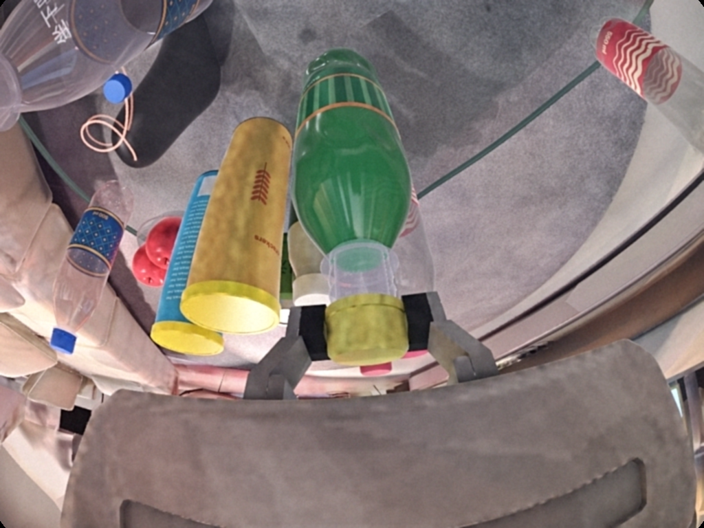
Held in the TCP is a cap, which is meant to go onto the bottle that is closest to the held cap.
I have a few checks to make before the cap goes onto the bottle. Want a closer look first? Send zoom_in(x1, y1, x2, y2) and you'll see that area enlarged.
zoom_in(320, 260, 430, 370)
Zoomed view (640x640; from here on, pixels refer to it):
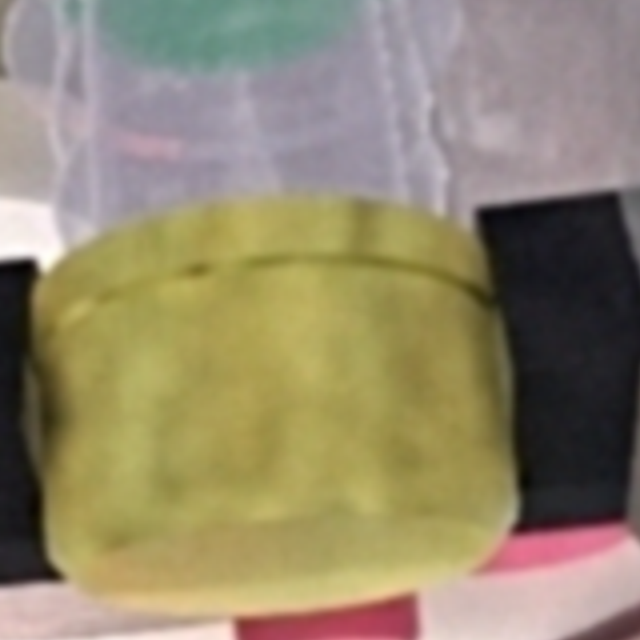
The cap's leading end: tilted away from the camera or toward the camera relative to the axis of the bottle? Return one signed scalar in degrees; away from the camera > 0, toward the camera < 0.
-1.3
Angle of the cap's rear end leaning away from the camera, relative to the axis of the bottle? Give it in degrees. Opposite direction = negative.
1.3
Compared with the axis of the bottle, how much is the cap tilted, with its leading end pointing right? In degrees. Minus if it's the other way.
0.4
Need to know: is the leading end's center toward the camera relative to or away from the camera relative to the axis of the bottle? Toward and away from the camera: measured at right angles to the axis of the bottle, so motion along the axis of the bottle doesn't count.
away
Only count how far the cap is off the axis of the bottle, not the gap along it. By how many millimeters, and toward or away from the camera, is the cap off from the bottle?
2 mm away from the camera.
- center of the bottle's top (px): (256, 265)
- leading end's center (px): (261, 294)
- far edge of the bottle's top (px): (263, 335)
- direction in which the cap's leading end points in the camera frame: [-0.07, -0.85, 0.52]
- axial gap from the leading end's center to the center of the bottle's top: 0.001 m
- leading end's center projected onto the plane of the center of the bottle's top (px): (259, 274)
